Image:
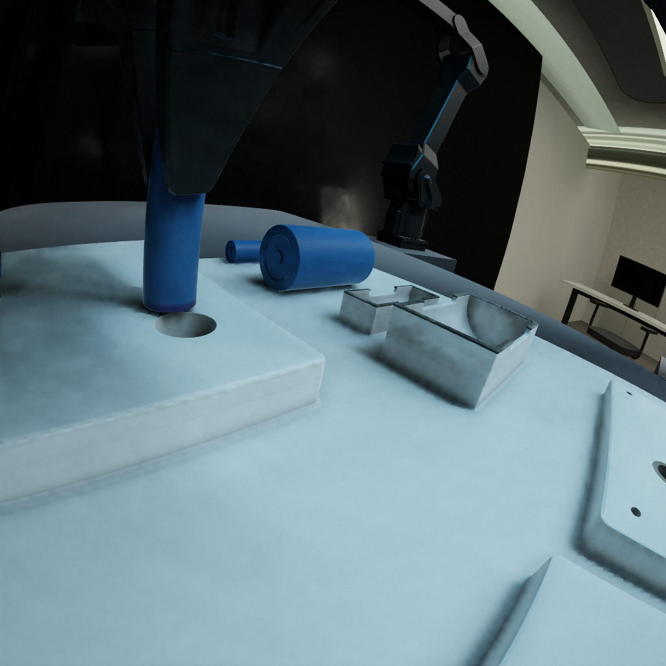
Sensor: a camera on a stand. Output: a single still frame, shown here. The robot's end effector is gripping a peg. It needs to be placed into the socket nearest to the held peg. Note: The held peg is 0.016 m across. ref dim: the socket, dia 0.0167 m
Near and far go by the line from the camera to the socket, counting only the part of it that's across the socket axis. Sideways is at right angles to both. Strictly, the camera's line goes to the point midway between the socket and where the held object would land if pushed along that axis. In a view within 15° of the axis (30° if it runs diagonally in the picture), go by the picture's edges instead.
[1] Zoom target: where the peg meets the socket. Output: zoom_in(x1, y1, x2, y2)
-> zoom_in(50, 160, 300, 410)
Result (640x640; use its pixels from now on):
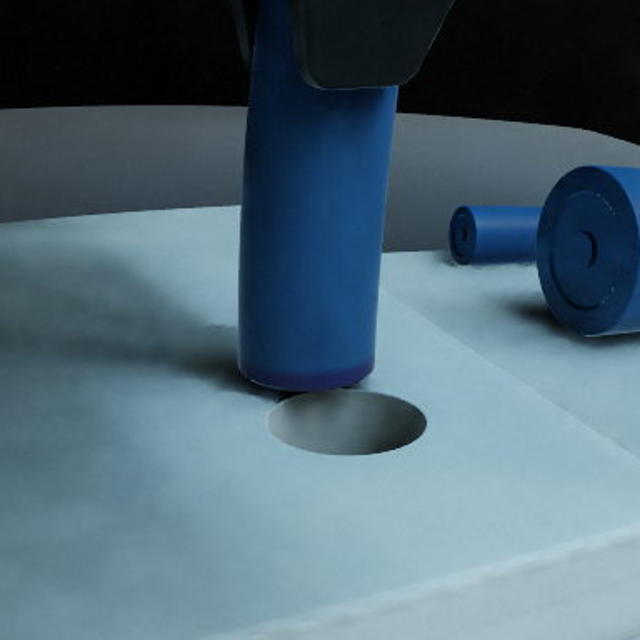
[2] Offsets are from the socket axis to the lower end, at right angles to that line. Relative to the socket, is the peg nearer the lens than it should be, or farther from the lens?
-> Farther
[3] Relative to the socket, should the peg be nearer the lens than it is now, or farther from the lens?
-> Nearer
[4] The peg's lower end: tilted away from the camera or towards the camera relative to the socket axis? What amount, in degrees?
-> Towards, 1°
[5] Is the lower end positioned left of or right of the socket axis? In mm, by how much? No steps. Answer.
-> Left, 4.6 mm
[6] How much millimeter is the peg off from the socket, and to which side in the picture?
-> 4.6 mm to the left
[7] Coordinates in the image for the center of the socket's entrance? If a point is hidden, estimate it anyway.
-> x=346, y=418
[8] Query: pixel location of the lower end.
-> x=306, y=367
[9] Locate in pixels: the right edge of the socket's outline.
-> x=426, y=419
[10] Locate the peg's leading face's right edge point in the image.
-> x=374, y=368
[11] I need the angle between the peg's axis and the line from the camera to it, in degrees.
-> 70°
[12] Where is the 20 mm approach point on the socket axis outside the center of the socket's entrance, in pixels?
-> x=356, y=226
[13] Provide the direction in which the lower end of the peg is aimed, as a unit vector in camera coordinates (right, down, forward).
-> [-0.18, 0.91, 0.37]
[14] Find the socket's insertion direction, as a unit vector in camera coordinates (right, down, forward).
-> [-0.19, 0.91, 0.38]
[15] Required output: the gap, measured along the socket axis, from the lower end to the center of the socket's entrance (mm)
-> 1.2 mm
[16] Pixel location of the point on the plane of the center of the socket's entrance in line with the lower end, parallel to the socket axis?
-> x=306, y=377
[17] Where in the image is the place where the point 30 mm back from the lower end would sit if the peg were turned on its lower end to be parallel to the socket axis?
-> x=323, y=100
